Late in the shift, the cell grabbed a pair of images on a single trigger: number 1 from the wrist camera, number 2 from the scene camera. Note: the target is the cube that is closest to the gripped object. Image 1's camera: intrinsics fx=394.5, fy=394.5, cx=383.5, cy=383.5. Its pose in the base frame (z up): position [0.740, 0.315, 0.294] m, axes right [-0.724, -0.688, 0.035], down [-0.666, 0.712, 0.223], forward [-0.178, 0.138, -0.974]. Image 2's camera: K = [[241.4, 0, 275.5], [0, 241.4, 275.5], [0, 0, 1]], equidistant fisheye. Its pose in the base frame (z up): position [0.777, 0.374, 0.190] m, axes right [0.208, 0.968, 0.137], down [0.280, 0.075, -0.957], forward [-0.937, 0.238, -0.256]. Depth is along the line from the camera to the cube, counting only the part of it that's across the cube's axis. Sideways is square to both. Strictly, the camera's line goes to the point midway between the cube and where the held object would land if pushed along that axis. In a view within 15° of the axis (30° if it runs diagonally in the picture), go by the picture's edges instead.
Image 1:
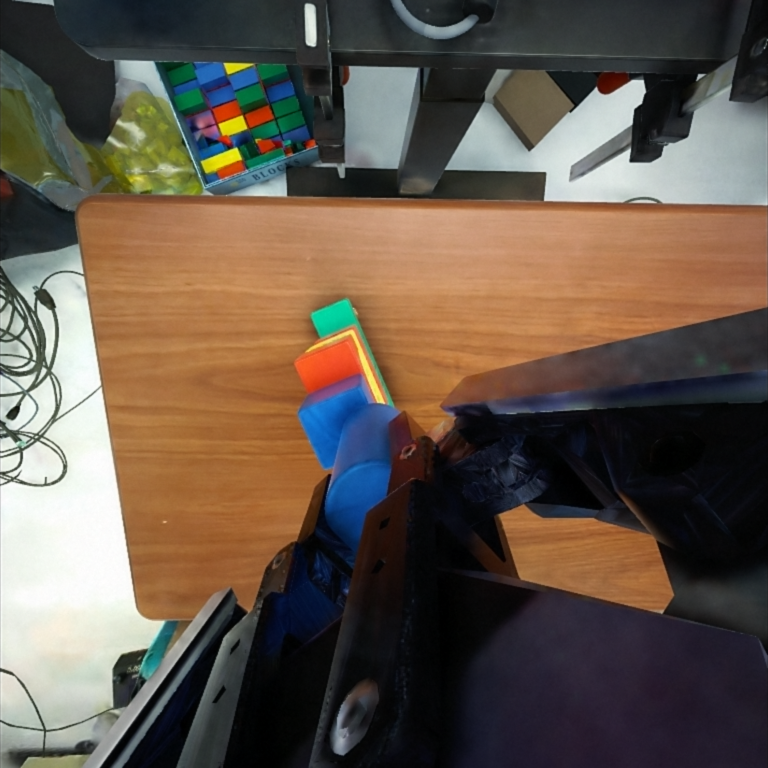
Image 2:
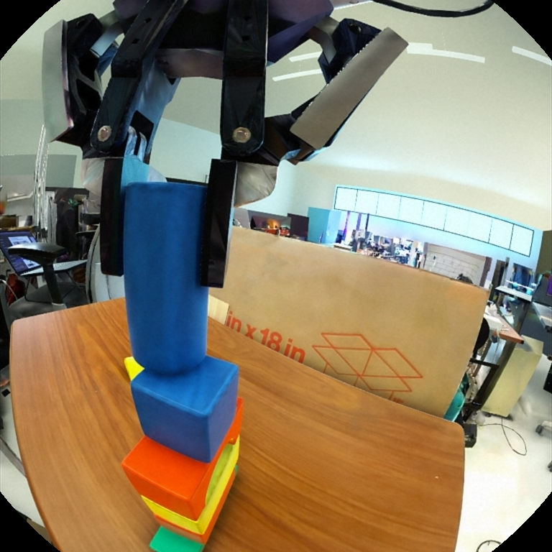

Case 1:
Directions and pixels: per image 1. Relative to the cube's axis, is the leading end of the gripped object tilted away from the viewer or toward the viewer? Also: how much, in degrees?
Away, 1°
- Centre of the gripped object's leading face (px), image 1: x=376, y=436
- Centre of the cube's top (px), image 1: x=341, y=430
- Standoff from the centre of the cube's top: 0.7 mm
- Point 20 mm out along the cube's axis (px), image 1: x=337, y=448
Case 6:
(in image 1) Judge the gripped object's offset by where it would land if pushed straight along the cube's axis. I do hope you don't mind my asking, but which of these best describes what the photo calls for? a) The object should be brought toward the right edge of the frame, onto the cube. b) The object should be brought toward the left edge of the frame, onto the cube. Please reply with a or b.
b
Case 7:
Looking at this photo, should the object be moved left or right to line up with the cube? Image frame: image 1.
It should be moved left.
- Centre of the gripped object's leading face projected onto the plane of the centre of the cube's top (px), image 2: x=169, y=351
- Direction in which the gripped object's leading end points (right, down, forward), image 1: [-0.02, -0.21, 0.98]
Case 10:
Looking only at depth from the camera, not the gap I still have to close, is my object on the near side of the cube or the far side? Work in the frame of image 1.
It's on the far side.
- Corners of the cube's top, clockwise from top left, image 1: x=294, y=412, x=360, y=385, x=387, y=446, x=323, y=472
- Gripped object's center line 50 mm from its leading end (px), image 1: x=376, y=492
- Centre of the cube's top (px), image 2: x=186, y=373
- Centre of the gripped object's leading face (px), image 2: x=169, y=350
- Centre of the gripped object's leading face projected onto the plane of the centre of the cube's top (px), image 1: x=376, y=436
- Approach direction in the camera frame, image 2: [-0.14, 0.96, 0.26]
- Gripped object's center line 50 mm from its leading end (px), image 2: x=169, y=216
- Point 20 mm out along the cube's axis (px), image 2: x=183, y=322
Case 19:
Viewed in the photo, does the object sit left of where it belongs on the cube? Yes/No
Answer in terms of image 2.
Yes
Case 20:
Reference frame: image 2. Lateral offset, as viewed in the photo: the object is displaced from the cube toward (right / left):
Left
